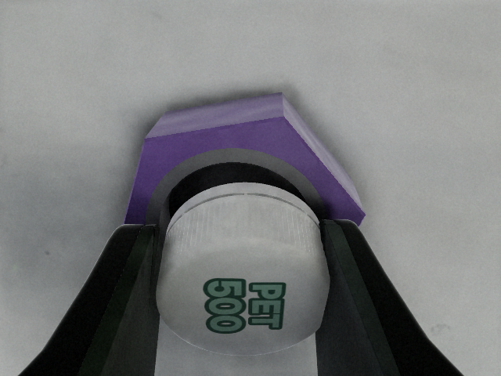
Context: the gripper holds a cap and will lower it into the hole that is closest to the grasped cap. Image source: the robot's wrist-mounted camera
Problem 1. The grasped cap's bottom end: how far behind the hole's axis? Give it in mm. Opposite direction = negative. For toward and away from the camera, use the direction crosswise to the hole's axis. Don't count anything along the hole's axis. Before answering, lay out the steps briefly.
Leading end at (244, 245), hole at (236, 233)
Gap along the axis ≈ 3.8 mm
Pushed straight in, it lands at (245, 235)
Its miss has a component of 0.3 px away from the viewer
Scale that way ≈ 4.19 px/mm
Offset = 0.3 / 4.19 = 0.1 mm
Answer: 0.1

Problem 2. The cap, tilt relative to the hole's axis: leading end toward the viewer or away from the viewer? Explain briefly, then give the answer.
Leading end at (244, 245)
10 mm back along its center line: (245, 285)
If it were straight, that would be at (241, 278)
The difference has a component of 6.9 px away from the viewer
At about 4.57 px/mm, that's 6.9 / 4.57 = 1.5 mm
Its tail end leans asin(1.5 / 10) = 9° that way, so its leading end points toward the viewer
Answer: Toward

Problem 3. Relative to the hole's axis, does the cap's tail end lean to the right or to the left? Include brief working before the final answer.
Leading end at (244, 245)
10 mm back along its center line: (245, 285)
If it were straight, that would be at (241, 278)
The difference has a component of 4.8 px to the right
At about 5.78 px/mm, that's 4.8 / 5.78 = 0.8 mm
Its tail end leans asin(0.8 / 10) = 5° that way, so its leading end points to the left
Answer: Right

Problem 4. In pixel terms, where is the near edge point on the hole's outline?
(244, 162)

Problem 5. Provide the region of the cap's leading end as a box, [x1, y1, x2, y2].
[165, 182, 322, 296]

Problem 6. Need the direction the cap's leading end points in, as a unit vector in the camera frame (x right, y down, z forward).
[-0.02, -0.59, 0.81]

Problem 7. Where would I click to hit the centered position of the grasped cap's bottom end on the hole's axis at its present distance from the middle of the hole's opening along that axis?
(234, 244)
